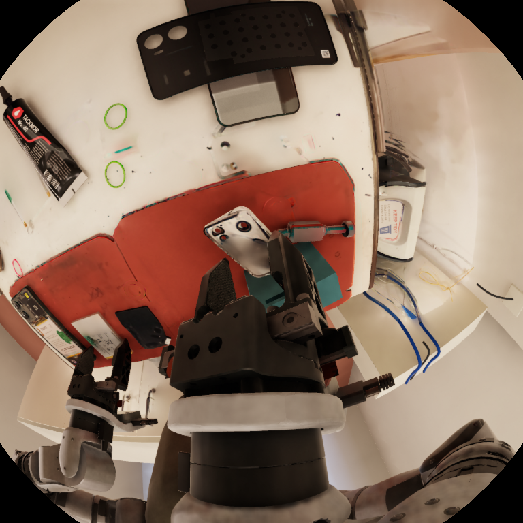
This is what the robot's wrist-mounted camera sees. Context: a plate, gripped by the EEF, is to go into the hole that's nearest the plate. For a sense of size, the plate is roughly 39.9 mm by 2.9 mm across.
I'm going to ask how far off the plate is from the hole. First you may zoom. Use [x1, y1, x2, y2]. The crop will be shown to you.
[190, 180, 350, 340]
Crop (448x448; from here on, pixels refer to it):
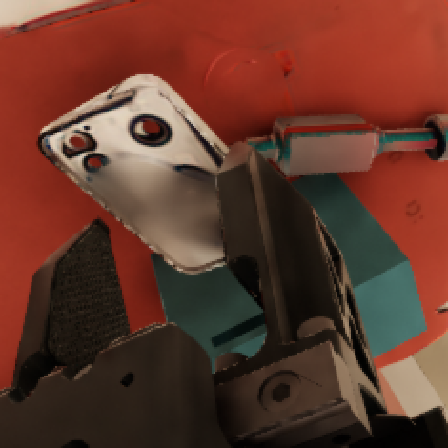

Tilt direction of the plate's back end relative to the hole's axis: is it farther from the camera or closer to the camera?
Closer

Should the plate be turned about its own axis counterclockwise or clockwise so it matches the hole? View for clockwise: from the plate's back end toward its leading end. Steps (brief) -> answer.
Across its leading end, its midline runs from (191,272) to (297,237)
Matched to the hole, that would run from (192,293) to (292,216)
So it's rolled about 26° clockwise
Answer: Counterclockwise

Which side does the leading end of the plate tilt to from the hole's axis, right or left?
Right

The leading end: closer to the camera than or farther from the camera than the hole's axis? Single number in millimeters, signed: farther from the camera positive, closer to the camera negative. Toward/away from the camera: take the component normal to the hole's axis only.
0.2

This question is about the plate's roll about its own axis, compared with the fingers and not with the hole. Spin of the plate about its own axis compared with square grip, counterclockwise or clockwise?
Clockwise
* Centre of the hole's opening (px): (273,313)
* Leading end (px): (241,256)
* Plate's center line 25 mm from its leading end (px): (186,203)
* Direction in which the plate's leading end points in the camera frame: [0.60, 0.57, 0.57]
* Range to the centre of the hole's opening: 18.7 cm
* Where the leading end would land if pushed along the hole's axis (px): (271,313)
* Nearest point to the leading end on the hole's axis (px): (243,255)
